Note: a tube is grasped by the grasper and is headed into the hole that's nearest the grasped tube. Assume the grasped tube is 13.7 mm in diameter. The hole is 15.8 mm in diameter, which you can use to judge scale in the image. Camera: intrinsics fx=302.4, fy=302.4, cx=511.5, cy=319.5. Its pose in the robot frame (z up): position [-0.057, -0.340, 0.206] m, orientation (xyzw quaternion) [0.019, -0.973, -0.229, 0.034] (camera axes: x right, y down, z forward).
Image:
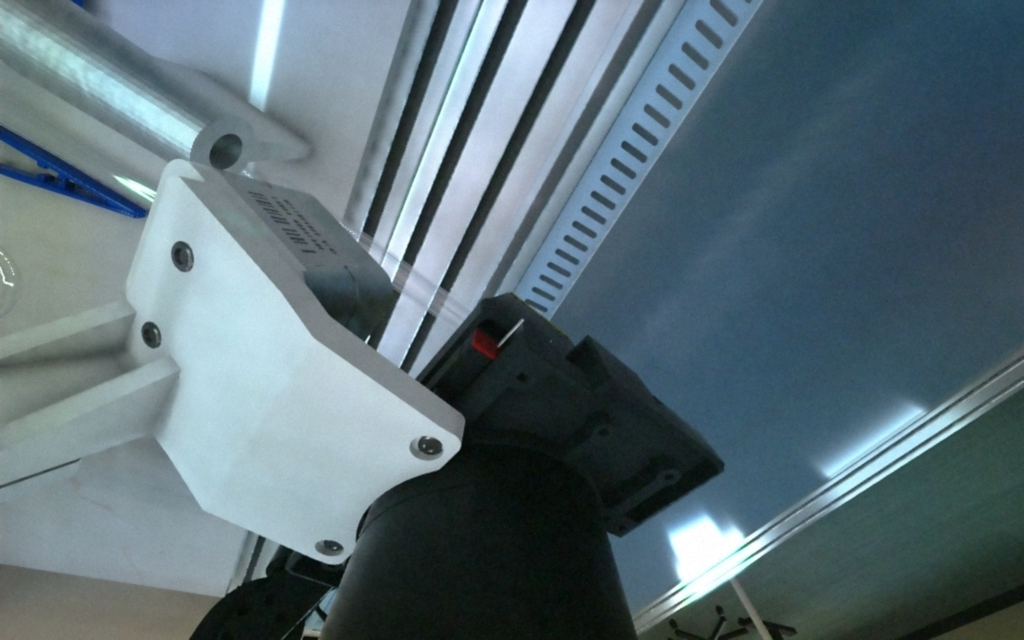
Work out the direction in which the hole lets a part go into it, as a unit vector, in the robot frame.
[0.83, -0.56, 0.00]

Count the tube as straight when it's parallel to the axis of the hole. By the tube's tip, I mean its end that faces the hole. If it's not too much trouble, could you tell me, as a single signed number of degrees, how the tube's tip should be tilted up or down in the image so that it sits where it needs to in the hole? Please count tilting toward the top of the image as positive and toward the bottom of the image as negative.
-3°

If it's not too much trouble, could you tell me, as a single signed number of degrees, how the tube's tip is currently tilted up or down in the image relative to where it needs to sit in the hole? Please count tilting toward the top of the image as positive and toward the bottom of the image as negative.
+3°

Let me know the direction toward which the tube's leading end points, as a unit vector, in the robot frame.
[0.80, -0.60, -0.02]

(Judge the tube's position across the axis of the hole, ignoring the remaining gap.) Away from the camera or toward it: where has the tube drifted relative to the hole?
Toward it
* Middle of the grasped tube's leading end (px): (274, 188)
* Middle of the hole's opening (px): (226, 152)
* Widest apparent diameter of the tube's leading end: 33 px
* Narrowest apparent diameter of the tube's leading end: 18 px
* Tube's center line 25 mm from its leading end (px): (331, 228)
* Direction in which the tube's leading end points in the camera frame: [-0.76, -0.56, -0.31]
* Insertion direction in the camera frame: [-0.80, -0.52, -0.31]
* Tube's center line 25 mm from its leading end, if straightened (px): (333, 225)
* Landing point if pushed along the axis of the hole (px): (220, 154)
